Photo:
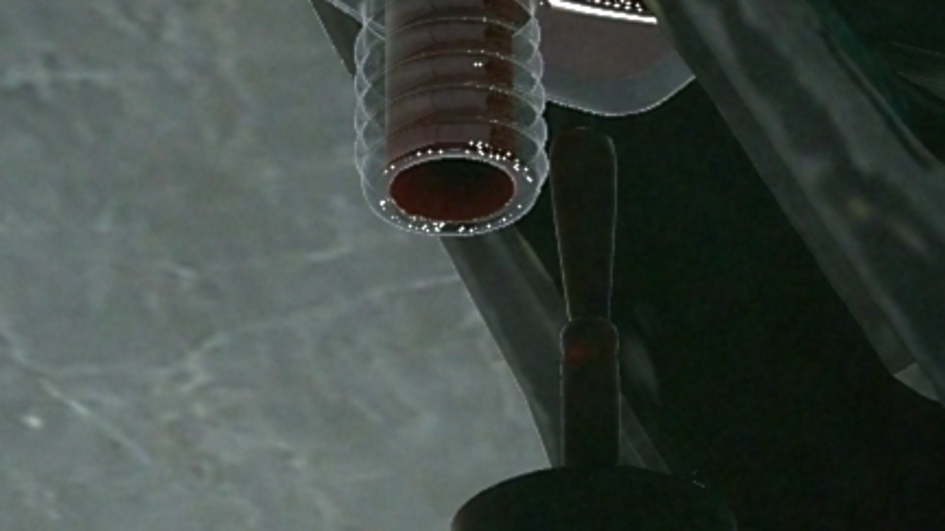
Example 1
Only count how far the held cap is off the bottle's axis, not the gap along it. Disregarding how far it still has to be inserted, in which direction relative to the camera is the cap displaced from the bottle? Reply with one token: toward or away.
toward
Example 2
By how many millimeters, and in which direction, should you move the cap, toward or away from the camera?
6.3 mm away from the camera
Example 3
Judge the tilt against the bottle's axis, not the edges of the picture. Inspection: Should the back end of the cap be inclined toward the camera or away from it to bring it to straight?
The back end should be inclined 2° away from the camera.
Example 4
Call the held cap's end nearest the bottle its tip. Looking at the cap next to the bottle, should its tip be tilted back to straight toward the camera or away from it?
Its tip should be tilted back toward the camera.
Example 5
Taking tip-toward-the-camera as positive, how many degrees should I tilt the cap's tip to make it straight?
2 degrees
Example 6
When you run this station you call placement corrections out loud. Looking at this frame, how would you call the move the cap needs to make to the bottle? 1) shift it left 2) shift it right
1
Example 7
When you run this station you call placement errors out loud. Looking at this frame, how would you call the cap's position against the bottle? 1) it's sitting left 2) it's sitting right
2
